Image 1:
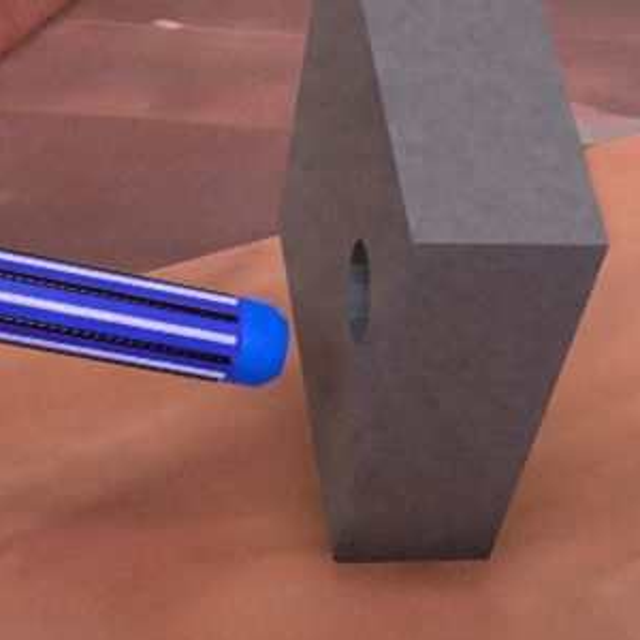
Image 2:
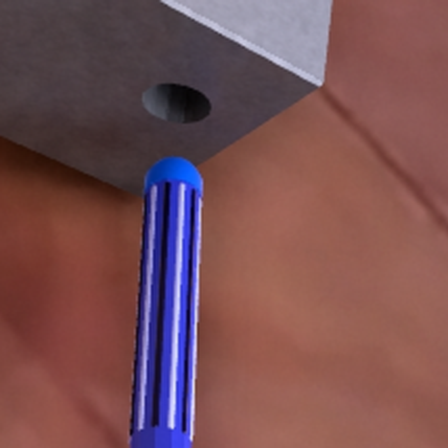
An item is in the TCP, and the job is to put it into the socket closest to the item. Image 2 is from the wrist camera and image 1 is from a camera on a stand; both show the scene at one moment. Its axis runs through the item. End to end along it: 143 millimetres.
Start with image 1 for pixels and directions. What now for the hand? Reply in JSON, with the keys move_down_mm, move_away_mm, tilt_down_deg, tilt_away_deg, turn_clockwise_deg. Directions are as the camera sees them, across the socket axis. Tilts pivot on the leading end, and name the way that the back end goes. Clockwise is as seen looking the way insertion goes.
{"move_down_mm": -4.2, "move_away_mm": -0.5, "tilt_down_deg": 10, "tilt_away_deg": 7, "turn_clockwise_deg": 0}
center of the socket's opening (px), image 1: (358,293)
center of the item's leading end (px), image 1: (278,348)
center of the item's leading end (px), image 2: (174,171)
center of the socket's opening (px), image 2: (176,103)
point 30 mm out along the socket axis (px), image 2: (143,341)
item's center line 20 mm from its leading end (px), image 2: (167,310)
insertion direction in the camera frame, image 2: [0.11, -0.96, 0.27]
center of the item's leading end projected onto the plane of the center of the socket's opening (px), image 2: (180,123)
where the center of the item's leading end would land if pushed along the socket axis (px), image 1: (356,348)
